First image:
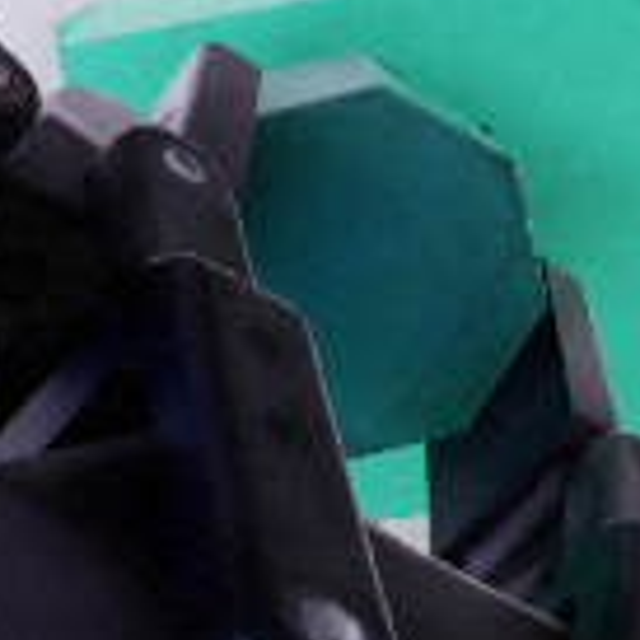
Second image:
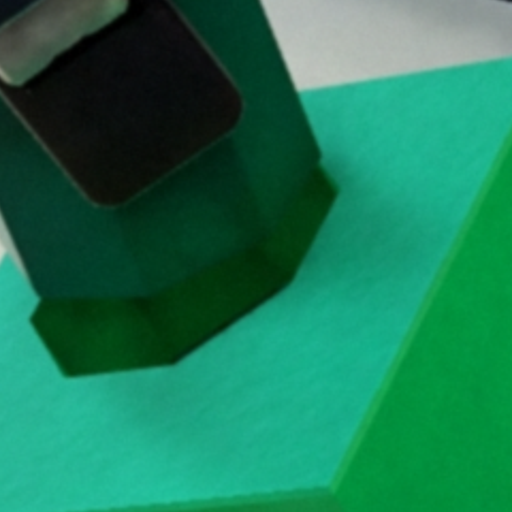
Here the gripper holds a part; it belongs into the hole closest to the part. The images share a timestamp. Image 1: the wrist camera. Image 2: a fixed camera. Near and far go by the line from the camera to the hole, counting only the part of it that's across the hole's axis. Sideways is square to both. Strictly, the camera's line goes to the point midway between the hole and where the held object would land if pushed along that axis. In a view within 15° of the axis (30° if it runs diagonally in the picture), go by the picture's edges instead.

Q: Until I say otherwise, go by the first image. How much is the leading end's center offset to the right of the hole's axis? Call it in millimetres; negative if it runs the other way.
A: -2.6
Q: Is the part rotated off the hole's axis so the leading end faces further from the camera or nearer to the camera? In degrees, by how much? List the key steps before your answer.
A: Leading end at x=328, y=212
30 mm back along its center line: x=343, y=263
If it were straight, that would be at x=310, y=296
The difference has a component of 36.3 px nearer to the camera
At about 8.52 px/mm, that's 36.3 / 8.52 = 4.3 mm
Its back end leans asin(4.3 / 30) = 8° that way, so its leading end points further from the camera
So: 8° further
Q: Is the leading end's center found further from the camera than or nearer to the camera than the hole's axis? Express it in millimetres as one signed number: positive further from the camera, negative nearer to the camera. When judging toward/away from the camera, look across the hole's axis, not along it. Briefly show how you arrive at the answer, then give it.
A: The first image: leading end at x=328, y=212, hole at x=346, y=220
The second image: leading end at x=161, y=201, hole at x=183, y=255
Let g be the gap along the axis, d the offset away from the first image's camera, and s the offset to the right in the first image
s ≈ -2.6 mm
In the first image it looks -0.7 mm out along the axis: 0.32 g + 0.95 d + 0.02 s = -0.7
In the second image it looks 7.0 mm out along the axis: 0.87 g - 0.2 d - 0.46 s = 7.0
Solving: g = 6.0 mm, d = -2.7 mm
So: -2.7
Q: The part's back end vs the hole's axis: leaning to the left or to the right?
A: Right
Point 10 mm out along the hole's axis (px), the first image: x=342, y=245
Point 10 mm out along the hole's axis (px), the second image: x=143, y=196
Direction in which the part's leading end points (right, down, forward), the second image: [0.31, 0.79, 0.52]
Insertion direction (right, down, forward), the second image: [0.47, 0.72, 0.51]
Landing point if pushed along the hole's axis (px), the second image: x=185, y=237
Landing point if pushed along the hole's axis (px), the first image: x=331, y=197
